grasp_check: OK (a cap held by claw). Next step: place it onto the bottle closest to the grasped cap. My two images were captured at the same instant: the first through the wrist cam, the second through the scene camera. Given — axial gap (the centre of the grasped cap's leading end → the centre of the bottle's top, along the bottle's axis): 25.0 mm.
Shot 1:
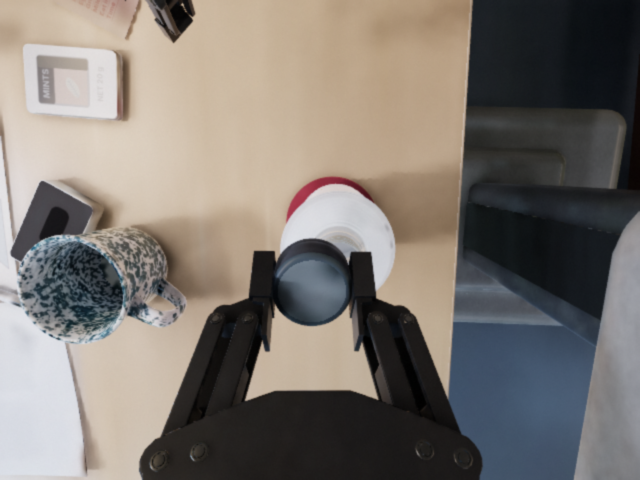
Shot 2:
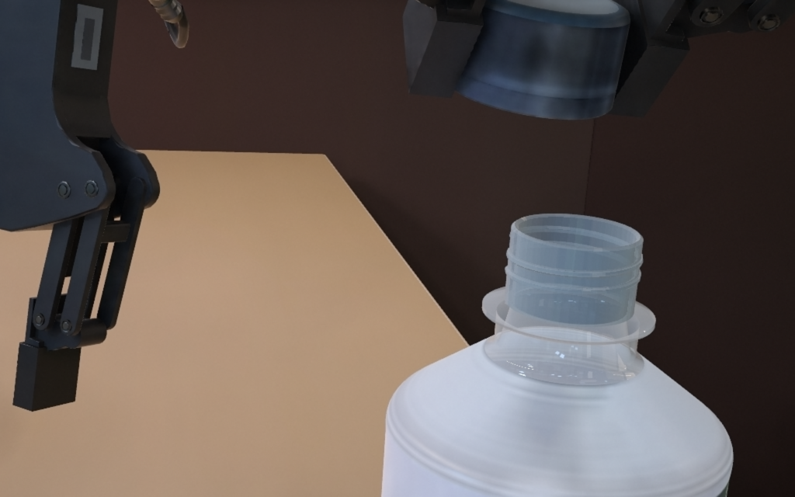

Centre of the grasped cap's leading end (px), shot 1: (312, 273)
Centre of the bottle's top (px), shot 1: (338, 265)
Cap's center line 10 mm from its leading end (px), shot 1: (312, 283)
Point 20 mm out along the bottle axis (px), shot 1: (339, 276)
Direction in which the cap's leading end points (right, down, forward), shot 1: [-0.02, -0.31, 0.95]
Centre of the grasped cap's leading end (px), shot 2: (527, 92)
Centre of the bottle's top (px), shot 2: (577, 229)
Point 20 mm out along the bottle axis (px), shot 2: (589, 124)
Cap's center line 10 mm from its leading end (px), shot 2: (538, 38)
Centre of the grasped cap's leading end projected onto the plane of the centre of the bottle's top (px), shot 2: (514, 225)
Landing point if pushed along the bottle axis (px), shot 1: (314, 259)
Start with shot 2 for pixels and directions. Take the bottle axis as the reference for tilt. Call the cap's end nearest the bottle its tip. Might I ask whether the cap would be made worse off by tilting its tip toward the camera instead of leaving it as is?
No
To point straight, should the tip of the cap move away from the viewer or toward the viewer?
toward
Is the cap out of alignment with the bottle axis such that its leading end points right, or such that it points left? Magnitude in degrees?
Left, 6°
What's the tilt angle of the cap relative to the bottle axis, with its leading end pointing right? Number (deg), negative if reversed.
-6
